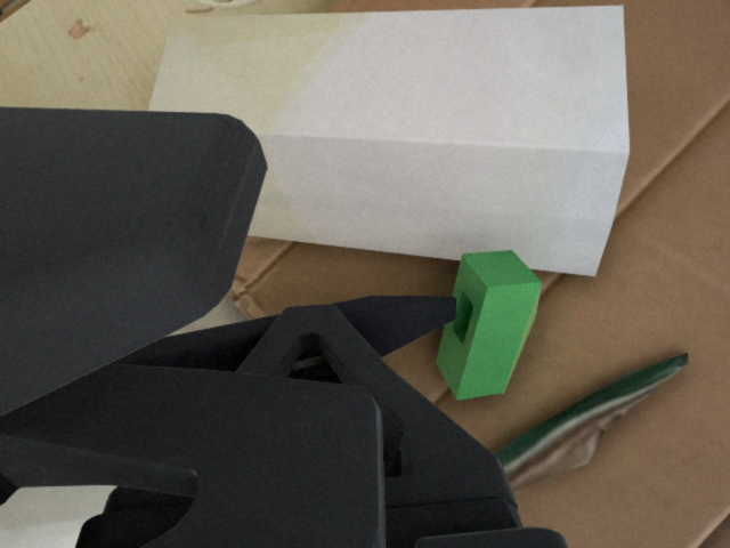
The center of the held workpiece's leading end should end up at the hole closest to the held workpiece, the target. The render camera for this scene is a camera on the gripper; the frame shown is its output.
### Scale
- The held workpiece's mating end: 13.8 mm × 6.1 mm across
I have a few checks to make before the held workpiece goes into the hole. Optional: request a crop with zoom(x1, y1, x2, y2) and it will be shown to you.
zoom(330, 230, 500, 400)
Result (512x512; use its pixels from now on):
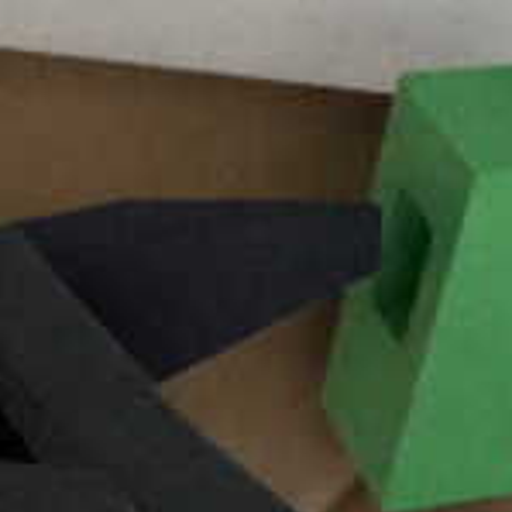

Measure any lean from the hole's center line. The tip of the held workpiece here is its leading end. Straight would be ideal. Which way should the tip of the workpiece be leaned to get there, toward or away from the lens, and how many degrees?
Away from the lens, 4°

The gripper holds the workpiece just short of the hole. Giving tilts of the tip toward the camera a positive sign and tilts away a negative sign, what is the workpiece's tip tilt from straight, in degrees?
+4°

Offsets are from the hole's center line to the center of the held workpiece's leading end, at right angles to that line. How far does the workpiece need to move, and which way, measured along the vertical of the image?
4 mm toward the bottom

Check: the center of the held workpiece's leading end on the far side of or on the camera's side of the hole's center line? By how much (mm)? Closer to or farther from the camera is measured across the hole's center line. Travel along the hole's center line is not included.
2 mm to the camera's side

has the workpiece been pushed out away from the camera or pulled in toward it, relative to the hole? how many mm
pulled in toward the camera, 2 mm

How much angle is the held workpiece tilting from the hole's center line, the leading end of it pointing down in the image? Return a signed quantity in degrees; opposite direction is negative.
-7

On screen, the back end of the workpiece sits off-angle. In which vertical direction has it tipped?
Down
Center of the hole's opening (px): [400, 266]
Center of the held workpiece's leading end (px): [379, 234]
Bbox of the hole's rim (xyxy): [369, 182, 434, 349]
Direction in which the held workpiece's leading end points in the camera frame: [0.95, -0.21, 0.25]
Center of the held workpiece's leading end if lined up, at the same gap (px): [377, 269]
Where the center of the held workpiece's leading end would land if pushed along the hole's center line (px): [403, 232]
